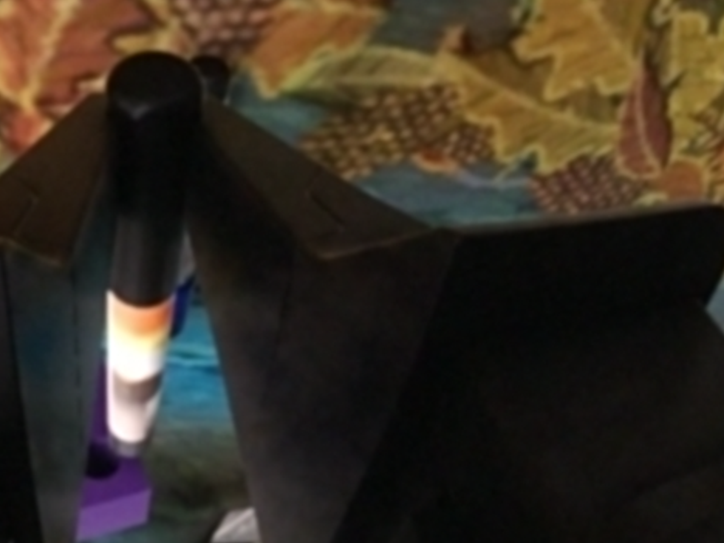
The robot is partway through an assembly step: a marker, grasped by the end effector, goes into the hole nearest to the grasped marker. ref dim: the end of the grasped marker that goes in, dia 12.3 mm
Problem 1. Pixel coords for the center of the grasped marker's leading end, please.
[130, 439]
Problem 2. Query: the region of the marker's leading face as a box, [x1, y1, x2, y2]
[109, 421, 151, 458]
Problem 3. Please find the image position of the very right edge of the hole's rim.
[122, 457]
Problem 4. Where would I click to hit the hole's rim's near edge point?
[98, 479]
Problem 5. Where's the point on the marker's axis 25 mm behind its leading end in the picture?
[132, 406]
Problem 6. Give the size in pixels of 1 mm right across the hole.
3.6
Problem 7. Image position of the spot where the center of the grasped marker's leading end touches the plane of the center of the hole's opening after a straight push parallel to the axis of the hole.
[130, 442]
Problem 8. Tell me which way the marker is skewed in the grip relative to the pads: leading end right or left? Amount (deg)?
0 degrees
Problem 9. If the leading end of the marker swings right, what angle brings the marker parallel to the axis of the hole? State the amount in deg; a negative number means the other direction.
0
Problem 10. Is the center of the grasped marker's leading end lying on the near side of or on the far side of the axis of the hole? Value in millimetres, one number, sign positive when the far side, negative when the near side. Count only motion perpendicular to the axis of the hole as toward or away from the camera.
4.9
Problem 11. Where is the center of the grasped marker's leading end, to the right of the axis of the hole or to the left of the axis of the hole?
right
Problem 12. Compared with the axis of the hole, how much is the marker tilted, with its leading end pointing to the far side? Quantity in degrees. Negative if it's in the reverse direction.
1
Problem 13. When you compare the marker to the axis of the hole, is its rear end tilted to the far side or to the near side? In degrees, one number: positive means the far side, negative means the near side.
-1
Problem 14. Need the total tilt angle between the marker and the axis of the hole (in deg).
1 degree
